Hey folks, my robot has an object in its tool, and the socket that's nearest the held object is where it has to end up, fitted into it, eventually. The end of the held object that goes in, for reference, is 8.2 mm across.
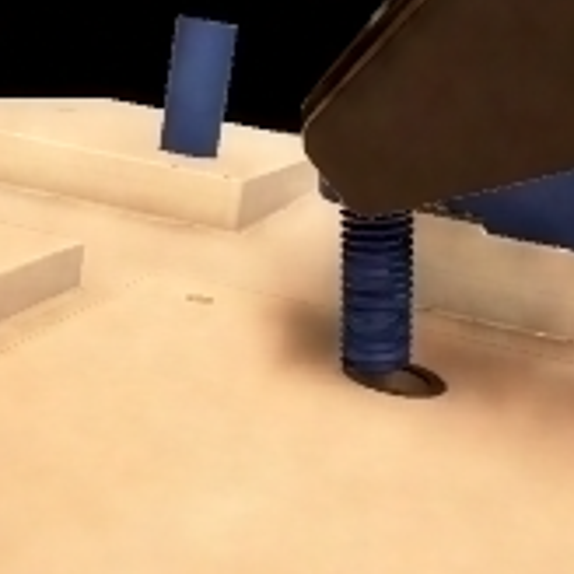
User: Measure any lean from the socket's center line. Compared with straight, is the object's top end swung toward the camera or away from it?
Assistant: The top end is swung toward the camera.
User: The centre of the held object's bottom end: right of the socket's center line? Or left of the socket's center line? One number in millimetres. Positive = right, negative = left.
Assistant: -2.4
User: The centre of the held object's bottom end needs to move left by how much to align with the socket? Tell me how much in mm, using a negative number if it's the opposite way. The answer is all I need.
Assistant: -2.4
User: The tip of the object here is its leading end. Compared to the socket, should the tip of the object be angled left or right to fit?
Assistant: Left.
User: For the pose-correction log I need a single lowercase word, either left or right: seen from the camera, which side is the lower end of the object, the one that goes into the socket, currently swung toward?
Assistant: right
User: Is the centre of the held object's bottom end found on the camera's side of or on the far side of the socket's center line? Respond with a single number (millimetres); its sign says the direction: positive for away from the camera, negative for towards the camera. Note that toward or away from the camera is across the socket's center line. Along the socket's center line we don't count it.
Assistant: -1.3
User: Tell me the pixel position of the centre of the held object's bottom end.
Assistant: (375, 360)
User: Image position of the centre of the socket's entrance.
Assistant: (394, 376)
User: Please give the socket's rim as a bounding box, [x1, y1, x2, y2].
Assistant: [357, 362, 430, 391]
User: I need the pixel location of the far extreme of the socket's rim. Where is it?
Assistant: (396, 364)
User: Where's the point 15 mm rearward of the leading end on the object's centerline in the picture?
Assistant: (377, 238)
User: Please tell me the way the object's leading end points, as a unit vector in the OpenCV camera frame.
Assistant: [0.00, 0.96, 0.29]
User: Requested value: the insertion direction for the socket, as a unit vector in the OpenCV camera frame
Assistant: [-0.18, 0.96, 0.20]
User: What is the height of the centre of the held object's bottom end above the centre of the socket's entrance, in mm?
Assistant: 1.8 mm
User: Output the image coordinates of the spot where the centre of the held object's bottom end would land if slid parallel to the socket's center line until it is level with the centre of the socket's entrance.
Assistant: (373, 375)
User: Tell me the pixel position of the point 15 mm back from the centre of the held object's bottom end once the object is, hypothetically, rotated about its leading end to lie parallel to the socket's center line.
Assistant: (400, 237)
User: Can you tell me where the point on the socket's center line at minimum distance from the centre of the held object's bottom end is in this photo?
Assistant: (397, 361)
